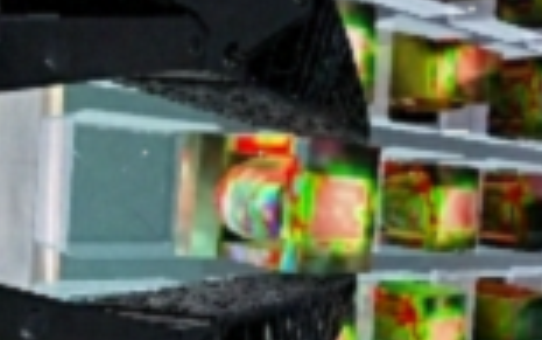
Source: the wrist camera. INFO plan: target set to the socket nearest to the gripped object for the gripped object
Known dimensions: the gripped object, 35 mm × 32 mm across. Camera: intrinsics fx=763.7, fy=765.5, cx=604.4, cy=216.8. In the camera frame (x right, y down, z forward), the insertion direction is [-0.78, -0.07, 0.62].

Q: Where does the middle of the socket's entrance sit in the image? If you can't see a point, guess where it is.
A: (152, 189)

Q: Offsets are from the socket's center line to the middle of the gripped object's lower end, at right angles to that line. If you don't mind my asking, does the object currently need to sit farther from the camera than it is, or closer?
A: closer

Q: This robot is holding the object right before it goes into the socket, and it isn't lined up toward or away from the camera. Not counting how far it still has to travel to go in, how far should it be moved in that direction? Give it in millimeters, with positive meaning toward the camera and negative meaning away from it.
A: +15 mm

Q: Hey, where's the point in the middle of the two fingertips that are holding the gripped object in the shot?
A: (347, 208)

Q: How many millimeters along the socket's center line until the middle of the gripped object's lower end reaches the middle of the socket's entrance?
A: 19 mm

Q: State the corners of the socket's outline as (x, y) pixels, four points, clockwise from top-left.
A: (74, 107), (228, 126), (220, 259), (65, 261)

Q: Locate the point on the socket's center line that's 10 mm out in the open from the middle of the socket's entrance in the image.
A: (167, 190)

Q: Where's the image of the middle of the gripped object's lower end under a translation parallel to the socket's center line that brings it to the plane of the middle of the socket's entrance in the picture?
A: (206, 192)

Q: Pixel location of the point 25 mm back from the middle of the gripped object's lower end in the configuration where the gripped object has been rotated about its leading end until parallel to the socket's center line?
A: (282, 201)
